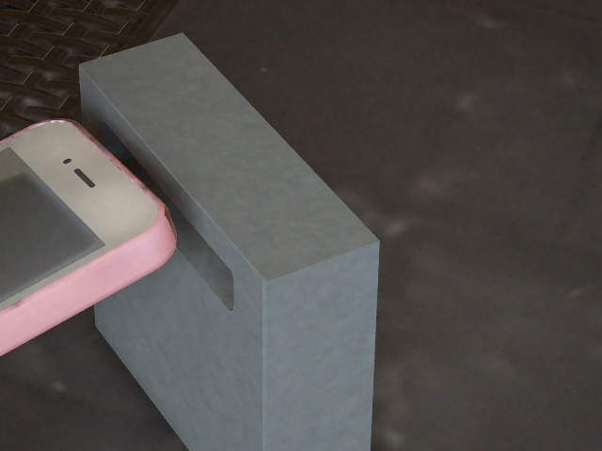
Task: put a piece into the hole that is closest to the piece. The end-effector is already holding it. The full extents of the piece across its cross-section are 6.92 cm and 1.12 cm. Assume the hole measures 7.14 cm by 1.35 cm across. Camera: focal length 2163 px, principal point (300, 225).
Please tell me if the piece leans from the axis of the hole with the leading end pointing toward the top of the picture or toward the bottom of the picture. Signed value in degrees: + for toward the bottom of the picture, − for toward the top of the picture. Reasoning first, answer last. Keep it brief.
Leading end at (126, 175)
20 mm back along its center line: (55, 213)
If it were straight, that would be at (51, 199)
The difference has a component of 14.1 px toward the bottom of the picture
At about 4.15 px/mm, that's 14.1 / 4.15 = 3.4 mm
Its tail end leans asin(3.4 / 20) = 10° that way, so its leading end points toward the top of the picture
Final answer: -10
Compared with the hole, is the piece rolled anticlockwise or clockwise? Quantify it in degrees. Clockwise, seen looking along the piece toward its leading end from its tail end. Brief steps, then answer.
Across its leading end, its midline runs from (119, 157) to (132, 192)
Matched to the hole, that would run from (121, 159) to (131, 190)
So it's rolled about 10° anticlockwise
Final answer: Anticlockwise, 10°
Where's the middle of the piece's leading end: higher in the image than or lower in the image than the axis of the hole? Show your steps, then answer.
Leading end at (126, 175), hole at (165, 213)
Gap along the axis ≈ 9.5 mm
Pushed straight in, it lands at (161, 163)
Its miss has a component of 48.6 px toward the top of the picture
Scale that way ≈ 4.04 px/mm
Offset = 48.6 / 4.04 = 12.0 mm
Final answer: Higher
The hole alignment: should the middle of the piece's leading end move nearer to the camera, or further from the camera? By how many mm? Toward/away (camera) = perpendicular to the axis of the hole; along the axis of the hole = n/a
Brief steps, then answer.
Leading end at (126, 175), hole at (165, 213)
Gap along the axis ≈ 9.5 mm
Pushed straight in, it lands at (161, 163)
Its miss has a component of 12.0 px nearer to the camera
Scale that way ≈ 1.39 px/mm
Offset = 12.0 / 1.39 = 8.6 mm
Final answer: Further, 8.6 mm
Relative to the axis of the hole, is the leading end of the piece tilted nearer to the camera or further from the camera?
Nearer
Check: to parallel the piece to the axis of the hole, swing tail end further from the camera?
No
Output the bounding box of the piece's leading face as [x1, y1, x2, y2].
[72, 113, 184, 241]
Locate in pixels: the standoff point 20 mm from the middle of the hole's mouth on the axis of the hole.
(92, 238)
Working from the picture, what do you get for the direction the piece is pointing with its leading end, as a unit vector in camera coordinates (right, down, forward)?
[0.84, -0.47, 0.27]
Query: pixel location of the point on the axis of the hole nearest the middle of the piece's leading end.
(131, 225)
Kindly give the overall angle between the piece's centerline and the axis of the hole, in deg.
12°
